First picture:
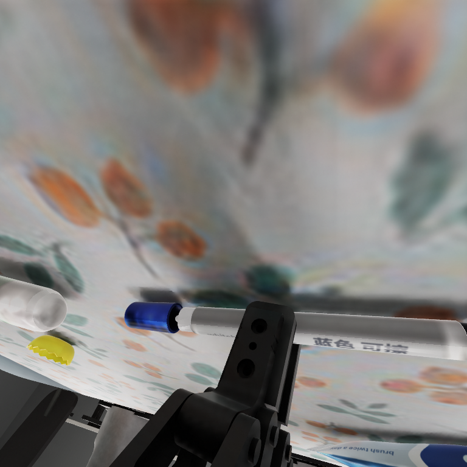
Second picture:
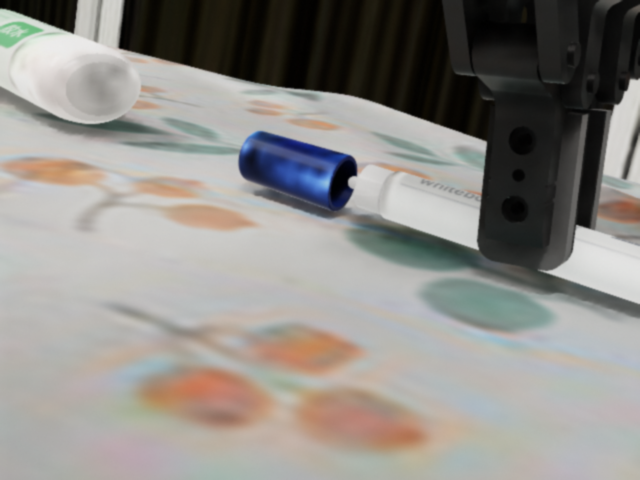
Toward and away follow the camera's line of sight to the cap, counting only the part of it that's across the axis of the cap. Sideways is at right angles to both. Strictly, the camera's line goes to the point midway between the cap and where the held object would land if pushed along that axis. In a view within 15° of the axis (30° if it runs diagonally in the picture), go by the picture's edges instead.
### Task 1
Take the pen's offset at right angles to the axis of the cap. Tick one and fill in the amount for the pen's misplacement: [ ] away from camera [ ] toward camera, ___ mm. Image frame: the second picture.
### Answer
Away from camera, 1.1 mm
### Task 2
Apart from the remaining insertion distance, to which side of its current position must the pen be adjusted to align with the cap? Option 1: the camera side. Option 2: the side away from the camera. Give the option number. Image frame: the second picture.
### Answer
1
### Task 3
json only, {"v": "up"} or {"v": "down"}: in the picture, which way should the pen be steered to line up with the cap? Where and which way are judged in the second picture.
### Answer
{"v": "down"}
